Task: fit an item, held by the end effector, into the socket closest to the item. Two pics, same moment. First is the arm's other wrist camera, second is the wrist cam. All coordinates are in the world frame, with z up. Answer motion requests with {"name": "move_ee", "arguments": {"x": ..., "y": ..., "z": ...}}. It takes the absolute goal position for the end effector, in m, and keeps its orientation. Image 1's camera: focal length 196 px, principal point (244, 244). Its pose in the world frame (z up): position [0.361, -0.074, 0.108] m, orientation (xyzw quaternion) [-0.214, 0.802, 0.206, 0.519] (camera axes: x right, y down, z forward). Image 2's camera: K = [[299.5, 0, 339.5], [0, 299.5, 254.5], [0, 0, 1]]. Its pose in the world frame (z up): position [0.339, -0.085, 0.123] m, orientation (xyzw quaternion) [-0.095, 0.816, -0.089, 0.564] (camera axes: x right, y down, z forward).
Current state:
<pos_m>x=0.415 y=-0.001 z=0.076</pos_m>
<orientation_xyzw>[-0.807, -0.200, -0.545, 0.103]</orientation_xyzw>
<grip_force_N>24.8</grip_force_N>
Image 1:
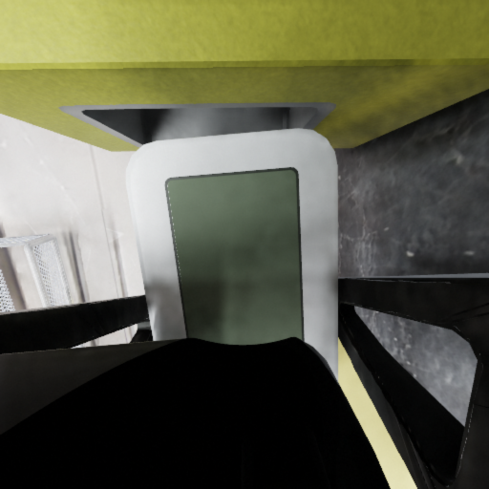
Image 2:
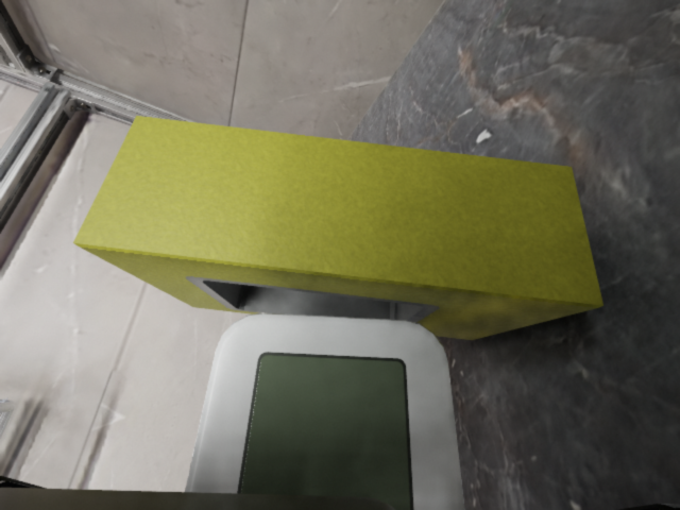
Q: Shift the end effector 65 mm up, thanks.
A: {"name": "move_ee", "arguments": {"x": 0.415, "y": -0.001, "z": 0.141}}
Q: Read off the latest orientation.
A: [-0.807, -0.200, -0.545, 0.103]
